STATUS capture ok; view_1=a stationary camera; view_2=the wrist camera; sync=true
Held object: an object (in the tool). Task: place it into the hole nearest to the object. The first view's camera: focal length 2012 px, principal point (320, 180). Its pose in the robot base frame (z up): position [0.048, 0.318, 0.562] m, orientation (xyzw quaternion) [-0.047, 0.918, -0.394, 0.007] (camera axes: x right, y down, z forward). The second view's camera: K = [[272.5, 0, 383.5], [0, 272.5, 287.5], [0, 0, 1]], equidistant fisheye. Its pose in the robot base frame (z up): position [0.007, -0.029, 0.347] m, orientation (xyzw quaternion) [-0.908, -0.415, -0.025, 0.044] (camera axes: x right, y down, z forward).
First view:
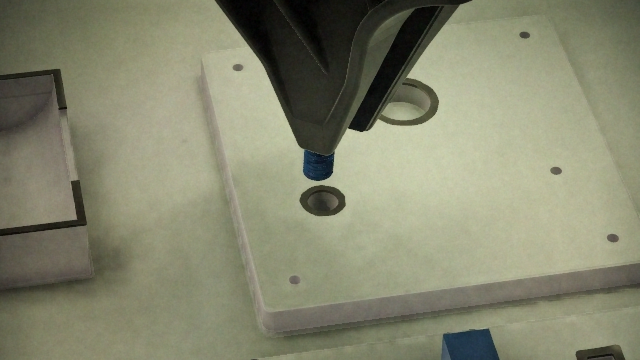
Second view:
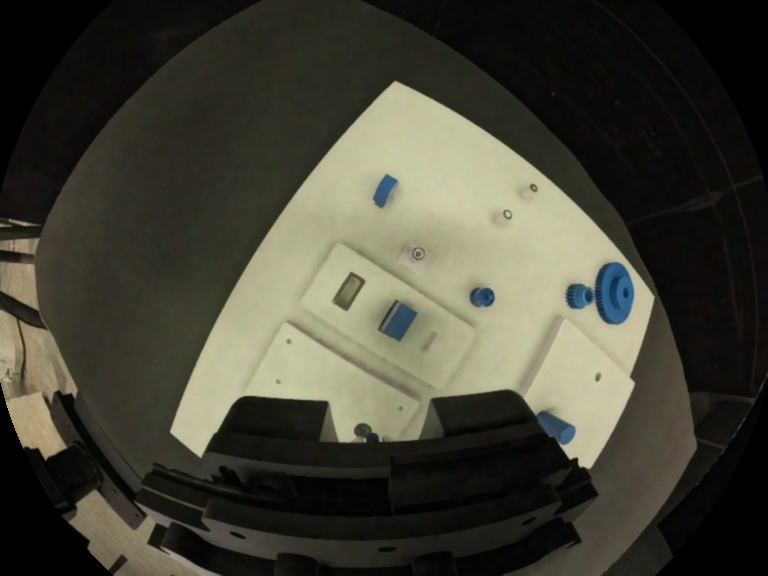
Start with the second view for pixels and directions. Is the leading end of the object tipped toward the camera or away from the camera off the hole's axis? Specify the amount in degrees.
away, 1 degree
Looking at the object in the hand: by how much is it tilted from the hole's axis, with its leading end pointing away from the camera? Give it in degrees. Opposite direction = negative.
1
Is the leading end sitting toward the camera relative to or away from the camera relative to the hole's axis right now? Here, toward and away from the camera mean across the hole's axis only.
toward
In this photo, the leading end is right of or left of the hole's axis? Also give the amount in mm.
right, 6.2 mm
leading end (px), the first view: (317, 171)
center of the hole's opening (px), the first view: (323, 200)
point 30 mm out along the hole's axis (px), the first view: (325, 121)
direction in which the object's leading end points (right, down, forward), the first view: [-0.05, 0.72, 0.69]
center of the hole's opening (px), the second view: (362, 431)
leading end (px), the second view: (372, 437)
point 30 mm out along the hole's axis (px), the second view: (363, 452)
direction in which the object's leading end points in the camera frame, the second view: [-0.07, 0.08, 0.99]
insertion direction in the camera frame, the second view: [-0.08, 0.06, 0.99]
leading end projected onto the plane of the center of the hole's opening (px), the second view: (371, 426)
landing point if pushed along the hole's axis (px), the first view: (316, 217)
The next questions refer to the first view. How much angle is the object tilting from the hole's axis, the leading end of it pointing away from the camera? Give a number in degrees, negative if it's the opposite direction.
0
